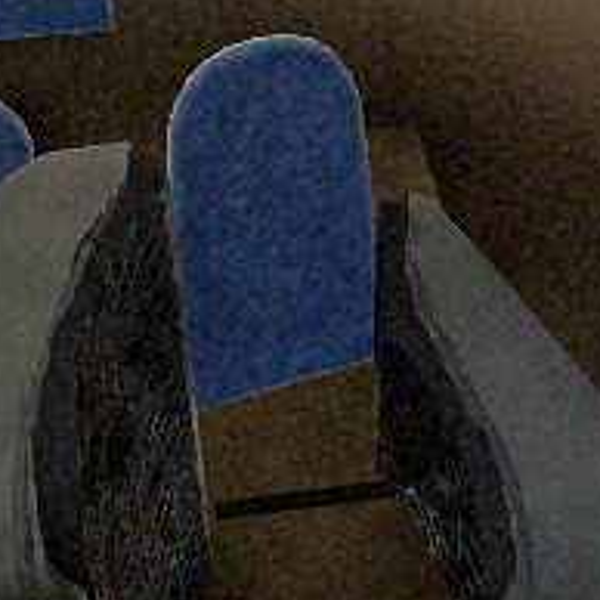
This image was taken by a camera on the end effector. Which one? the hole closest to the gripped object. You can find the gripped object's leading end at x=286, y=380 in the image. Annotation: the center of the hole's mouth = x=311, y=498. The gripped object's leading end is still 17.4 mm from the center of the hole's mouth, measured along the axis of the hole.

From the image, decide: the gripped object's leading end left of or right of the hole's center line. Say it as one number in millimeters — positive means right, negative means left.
-2
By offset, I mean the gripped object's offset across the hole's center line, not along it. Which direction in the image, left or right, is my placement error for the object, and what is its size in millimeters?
Left, 2 mm
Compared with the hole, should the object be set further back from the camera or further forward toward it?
Further back
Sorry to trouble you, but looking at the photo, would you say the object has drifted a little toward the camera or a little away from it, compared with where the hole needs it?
toward
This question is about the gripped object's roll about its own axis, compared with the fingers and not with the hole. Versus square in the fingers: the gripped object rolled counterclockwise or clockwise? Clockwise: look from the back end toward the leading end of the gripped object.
counterclockwise
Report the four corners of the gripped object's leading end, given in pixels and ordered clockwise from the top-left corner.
x=186, y=402, x=376, y=347, x=383, y=358, x=191, y=414
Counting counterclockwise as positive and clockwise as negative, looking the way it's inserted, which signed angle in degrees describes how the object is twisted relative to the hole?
14°
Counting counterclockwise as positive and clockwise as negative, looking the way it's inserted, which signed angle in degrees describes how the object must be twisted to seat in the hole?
-14°
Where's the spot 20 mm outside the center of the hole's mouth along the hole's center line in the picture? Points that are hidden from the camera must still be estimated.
x=299, y=341
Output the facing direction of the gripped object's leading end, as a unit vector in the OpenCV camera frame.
[0.04, 0.92, 0.40]
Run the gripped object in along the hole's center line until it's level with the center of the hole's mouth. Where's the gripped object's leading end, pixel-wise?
x=298, y=517
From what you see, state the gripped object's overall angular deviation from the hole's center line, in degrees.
0°
